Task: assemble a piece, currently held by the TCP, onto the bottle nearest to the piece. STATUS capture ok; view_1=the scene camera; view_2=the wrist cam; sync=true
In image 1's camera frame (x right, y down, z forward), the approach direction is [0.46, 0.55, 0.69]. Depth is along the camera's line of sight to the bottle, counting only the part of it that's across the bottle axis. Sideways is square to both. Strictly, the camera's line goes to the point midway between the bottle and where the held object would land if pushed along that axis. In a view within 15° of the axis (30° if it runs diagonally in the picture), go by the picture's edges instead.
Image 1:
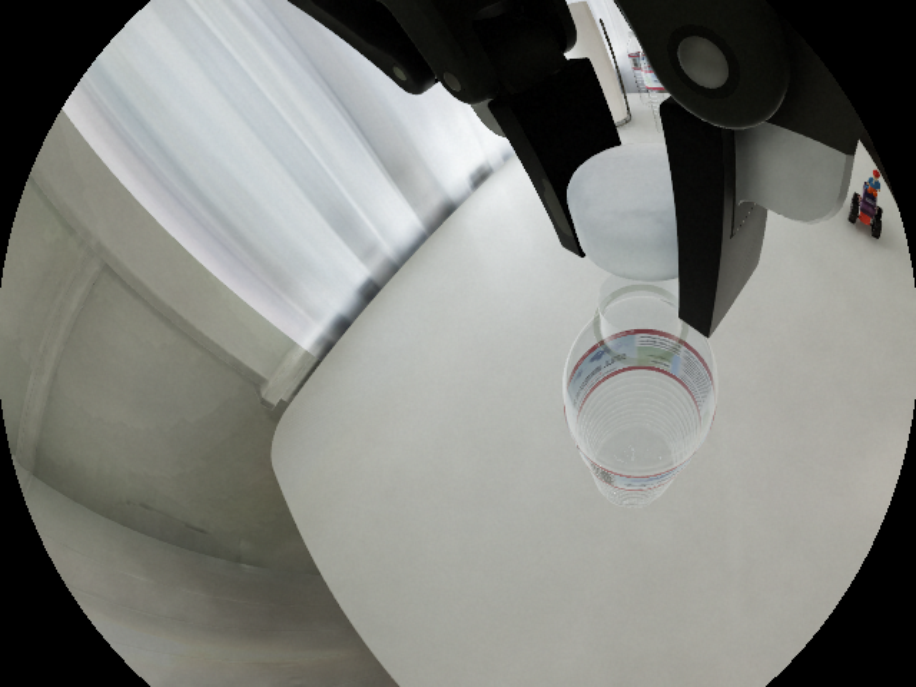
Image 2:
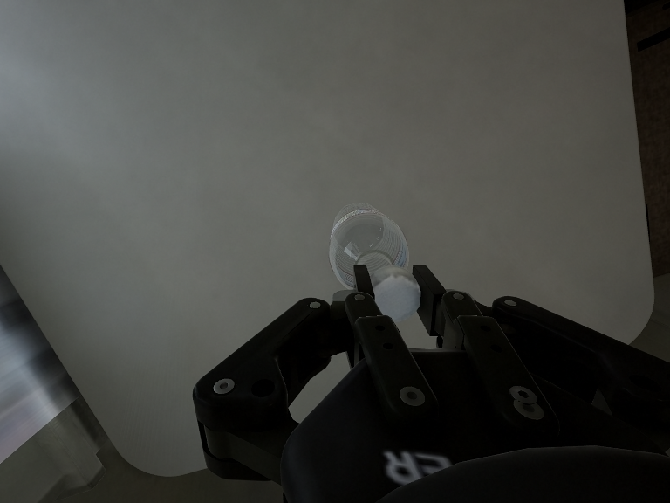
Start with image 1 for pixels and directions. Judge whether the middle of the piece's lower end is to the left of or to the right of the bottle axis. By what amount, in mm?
3 mm right
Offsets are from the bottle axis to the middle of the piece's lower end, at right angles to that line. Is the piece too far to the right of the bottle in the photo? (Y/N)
Y
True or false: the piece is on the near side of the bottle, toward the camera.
True
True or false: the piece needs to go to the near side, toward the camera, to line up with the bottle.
False
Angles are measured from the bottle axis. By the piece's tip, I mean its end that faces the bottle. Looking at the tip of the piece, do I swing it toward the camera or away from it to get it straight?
Toward
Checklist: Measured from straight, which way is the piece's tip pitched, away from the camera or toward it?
The tip is pitched 3.8° away from the camera.
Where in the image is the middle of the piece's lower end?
(648, 226)
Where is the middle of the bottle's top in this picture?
(639, 296)
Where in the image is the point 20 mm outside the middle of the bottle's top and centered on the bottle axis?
(632, 232)
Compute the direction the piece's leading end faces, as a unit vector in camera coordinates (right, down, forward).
[0.50, 0.49, 0.71]
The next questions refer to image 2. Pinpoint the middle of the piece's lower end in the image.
(390, 289)
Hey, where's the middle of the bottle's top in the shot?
(376, 275)
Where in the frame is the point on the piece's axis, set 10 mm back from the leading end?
(394, 298)
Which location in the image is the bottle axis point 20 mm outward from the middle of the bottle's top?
(380, 286)
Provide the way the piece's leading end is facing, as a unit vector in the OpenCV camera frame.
[-0.01, -0.30, 0.95]
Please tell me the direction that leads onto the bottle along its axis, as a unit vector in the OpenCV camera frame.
[0.01, -0.24, 0.97]
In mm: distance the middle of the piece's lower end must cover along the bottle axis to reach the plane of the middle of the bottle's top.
24 mm
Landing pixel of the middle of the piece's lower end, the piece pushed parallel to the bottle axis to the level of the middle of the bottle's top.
(384, 275)
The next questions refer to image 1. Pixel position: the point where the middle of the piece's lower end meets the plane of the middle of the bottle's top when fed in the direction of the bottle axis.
(653, 307)
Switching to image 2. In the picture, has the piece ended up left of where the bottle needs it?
No
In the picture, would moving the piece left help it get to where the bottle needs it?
Yes
